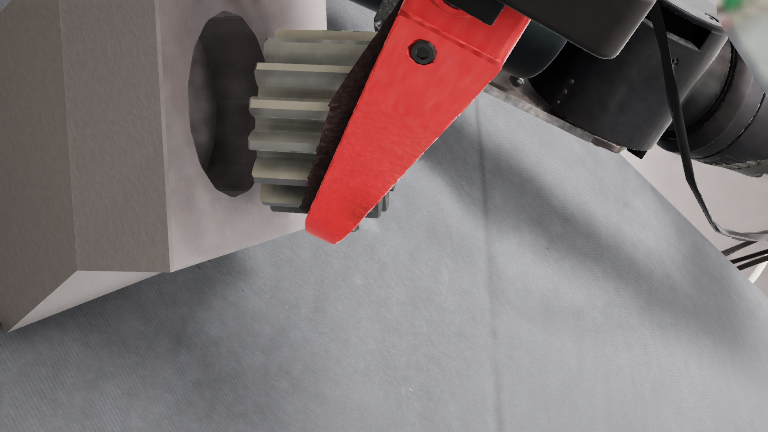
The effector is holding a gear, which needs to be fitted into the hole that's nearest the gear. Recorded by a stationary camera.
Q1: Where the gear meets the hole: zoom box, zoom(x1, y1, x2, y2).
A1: zoom(130, 0, 520, 390)
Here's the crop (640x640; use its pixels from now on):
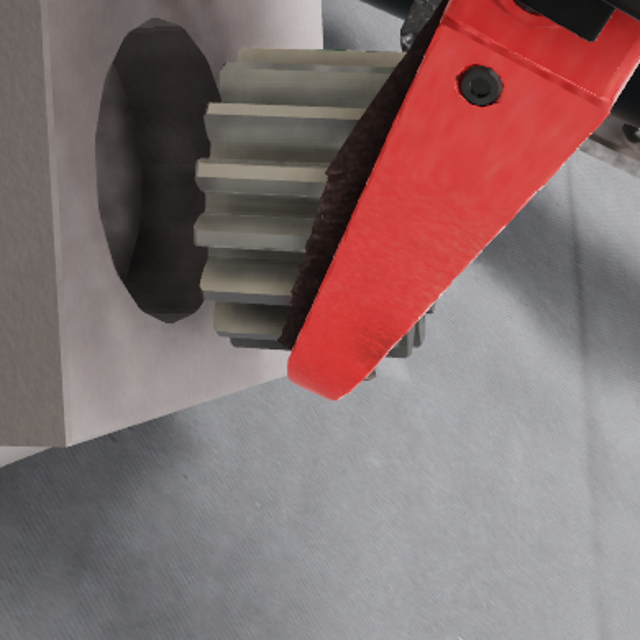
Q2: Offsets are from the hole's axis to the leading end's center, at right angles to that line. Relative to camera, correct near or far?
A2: Near
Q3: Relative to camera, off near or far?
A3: Far
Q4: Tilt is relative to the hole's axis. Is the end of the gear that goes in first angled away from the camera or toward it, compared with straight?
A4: toward
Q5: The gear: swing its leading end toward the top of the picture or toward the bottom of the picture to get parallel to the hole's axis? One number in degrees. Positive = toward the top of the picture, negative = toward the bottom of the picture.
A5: -4
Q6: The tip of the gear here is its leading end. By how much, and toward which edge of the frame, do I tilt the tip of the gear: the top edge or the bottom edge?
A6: 4° toward the bottom edge
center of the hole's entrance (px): (169, 171)
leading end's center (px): (241, 197)
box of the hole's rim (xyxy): [95, 20, 232, 323]
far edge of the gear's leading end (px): (283, 194)
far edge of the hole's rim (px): (232, 170)
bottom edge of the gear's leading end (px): (236, 346)
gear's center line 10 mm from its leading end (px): (309, 201)
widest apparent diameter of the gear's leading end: 299 px
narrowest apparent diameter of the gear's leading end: 90 px
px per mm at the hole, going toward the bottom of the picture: 7.1
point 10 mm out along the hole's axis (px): (233, 169)
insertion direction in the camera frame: [-0.95, 0.00, 0.33]
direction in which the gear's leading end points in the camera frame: [-0.98, -0.06, 0.21]
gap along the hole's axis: 9.7 mm
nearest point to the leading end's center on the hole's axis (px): (231, 169)
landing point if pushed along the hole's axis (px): (179, 199)
